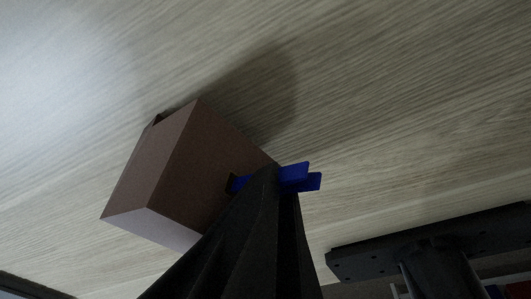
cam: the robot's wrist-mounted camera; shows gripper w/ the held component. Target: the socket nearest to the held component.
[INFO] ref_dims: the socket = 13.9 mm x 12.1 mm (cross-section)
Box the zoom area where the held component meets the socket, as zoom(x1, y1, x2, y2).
zoom(180, 110, 290, 220)
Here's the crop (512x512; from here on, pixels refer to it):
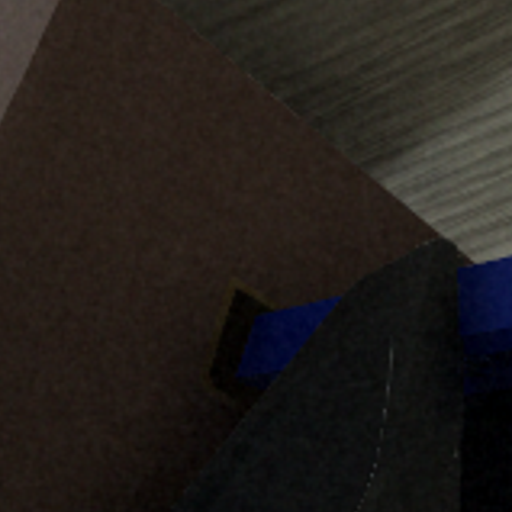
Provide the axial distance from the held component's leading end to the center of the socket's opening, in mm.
2.9
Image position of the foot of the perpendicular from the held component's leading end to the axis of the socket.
(285, 357)
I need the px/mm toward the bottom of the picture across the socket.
9.1
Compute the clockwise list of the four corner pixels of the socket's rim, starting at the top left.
(237, 283), (322, 343), (296, 438), (206, 381)
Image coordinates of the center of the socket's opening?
(267, 361)
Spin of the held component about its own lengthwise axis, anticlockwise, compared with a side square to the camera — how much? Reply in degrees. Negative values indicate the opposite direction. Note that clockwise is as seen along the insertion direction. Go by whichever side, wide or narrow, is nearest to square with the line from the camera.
-34.6
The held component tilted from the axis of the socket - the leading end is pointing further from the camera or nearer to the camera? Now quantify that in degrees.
1.6° further
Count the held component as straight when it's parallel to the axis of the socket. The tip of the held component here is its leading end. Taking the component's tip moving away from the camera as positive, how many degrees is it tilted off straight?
1.6°
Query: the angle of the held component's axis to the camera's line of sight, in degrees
42.3
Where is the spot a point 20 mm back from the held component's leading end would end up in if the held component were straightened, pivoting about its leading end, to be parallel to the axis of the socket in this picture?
(412, 333)
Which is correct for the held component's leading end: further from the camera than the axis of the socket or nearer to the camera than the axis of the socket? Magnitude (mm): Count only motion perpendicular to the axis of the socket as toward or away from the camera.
2.0 mm nearer
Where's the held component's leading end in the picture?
(273, 366)
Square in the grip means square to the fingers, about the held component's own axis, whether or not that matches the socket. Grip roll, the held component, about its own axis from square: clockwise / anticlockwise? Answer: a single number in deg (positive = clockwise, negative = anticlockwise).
-1.3
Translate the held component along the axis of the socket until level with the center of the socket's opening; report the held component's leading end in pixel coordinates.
(255, 370)
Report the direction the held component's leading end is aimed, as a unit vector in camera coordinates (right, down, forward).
[-0.73, 0.21, 0.65]
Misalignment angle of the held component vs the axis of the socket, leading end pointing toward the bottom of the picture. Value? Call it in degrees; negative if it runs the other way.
-2.3
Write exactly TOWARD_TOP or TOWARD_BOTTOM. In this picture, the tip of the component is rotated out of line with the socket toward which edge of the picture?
TOWARD_TOP
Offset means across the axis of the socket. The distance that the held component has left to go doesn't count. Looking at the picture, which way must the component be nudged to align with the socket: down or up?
Up
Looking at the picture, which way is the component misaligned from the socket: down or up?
Down
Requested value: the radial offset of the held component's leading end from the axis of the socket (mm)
2.1
